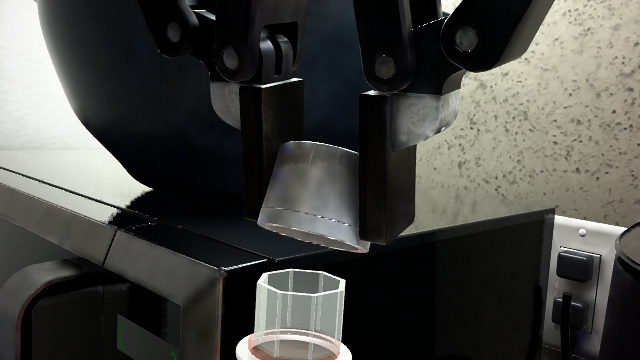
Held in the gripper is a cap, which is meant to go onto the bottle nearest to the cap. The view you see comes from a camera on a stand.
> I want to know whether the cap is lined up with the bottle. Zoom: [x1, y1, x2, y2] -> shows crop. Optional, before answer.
[190, 120, 420, 350]
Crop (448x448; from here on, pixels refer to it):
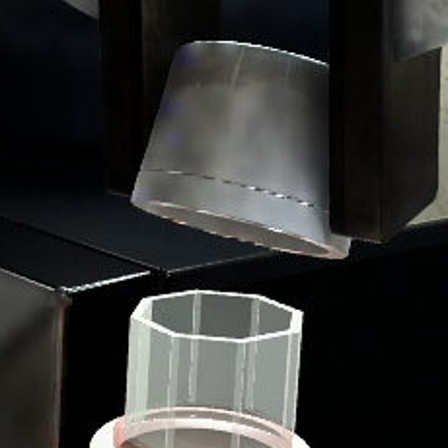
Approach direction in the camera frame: [-0.06, 0.99, 0.13]
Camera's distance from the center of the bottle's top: 17.2 cm
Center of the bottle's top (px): (218, 314)
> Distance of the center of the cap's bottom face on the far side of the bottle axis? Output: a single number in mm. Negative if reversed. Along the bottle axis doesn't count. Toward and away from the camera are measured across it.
-2.3
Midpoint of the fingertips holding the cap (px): (270, 200)
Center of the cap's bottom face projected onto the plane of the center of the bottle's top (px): (232, 320)
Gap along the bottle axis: 12.7 mm
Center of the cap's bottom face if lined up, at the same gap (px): (224, 226)
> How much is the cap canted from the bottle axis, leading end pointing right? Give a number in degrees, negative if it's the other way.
-10.7
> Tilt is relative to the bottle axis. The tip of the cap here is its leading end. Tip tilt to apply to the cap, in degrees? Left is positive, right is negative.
-10.7°
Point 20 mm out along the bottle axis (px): (227, 175)
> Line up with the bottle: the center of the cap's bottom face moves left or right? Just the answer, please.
Left
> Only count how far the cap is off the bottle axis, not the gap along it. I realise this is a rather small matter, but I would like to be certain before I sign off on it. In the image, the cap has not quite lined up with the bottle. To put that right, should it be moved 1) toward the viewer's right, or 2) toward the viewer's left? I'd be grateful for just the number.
2
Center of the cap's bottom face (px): (238, 231)
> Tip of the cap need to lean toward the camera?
No
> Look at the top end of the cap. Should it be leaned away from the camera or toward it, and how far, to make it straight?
Toward the camera, 18.1 degrees
